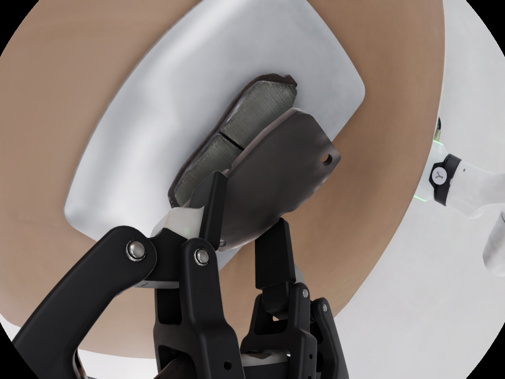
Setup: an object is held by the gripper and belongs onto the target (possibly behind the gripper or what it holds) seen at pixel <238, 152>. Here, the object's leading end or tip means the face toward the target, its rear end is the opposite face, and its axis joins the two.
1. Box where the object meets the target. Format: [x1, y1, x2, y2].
[90, 40, 380, 330]
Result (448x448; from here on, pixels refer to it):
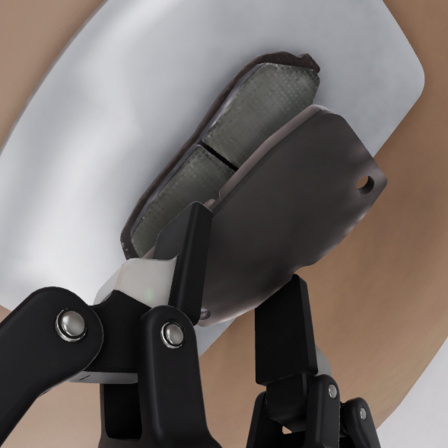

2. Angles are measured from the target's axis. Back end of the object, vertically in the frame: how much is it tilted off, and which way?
8°, down

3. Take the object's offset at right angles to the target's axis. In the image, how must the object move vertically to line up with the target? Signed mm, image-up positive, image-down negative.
+9.8 mm

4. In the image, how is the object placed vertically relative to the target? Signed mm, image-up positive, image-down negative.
-9.8 mm

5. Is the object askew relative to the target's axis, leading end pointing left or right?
Right
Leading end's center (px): [240, 209]
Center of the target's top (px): [229, 173]
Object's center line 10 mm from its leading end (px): [244, 225]
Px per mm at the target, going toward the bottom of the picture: 2.6
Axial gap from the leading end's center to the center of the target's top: 11.5 mm
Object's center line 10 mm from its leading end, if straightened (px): [250, 221]
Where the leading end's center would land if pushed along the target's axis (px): [230, 199]
